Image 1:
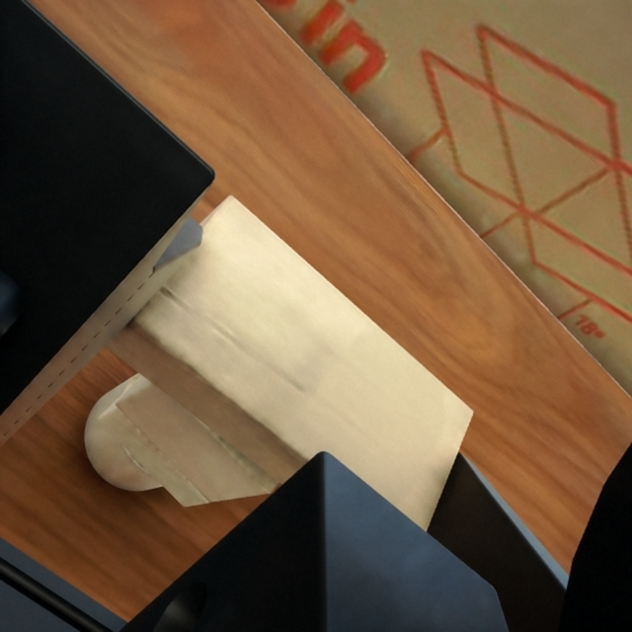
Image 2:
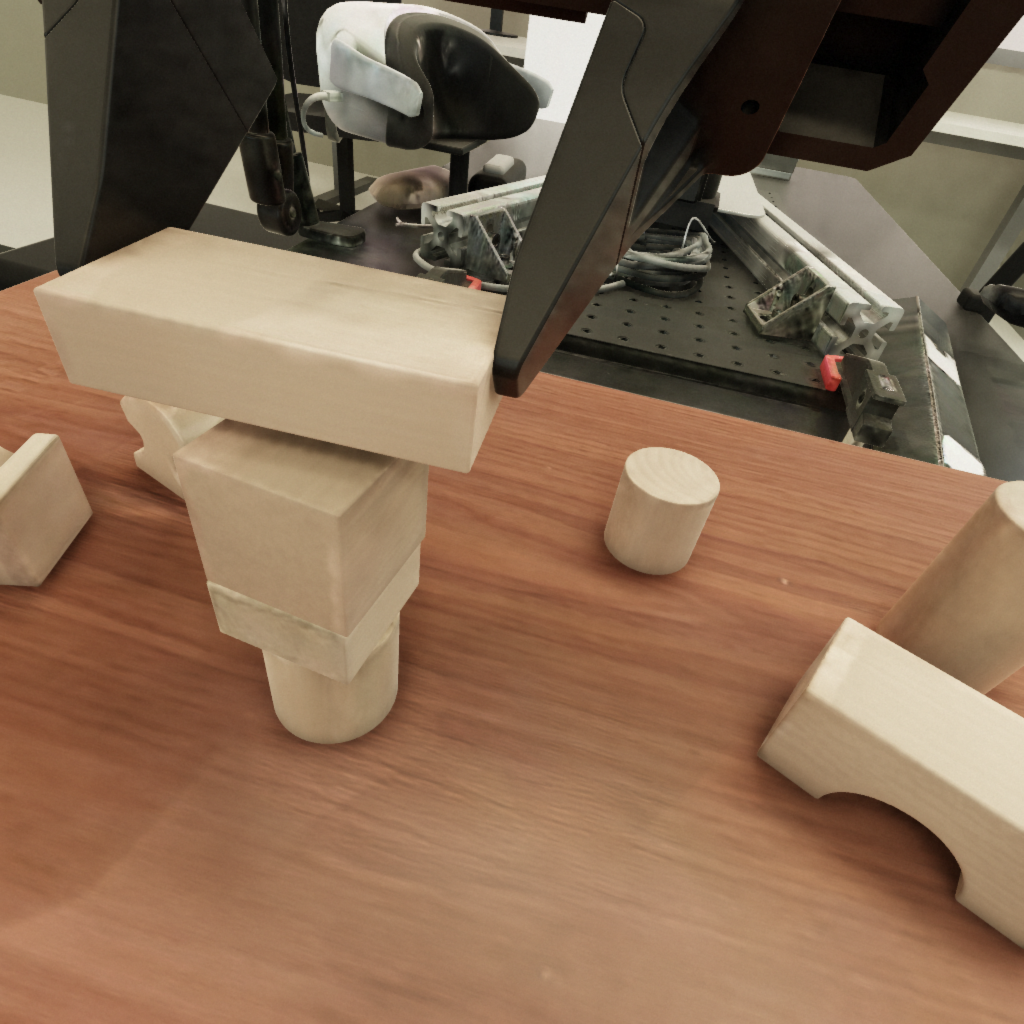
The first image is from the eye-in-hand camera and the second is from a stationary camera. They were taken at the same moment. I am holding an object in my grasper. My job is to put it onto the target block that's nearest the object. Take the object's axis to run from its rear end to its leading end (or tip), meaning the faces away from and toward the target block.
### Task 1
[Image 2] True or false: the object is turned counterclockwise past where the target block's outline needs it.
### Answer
True
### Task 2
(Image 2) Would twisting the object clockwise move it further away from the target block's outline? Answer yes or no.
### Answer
No
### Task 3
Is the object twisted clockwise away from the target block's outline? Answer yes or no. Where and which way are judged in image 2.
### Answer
No
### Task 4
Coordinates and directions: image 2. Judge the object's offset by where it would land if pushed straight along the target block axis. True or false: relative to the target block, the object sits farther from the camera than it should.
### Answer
True
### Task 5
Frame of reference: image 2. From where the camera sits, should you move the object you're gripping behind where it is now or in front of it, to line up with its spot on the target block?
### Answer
In front
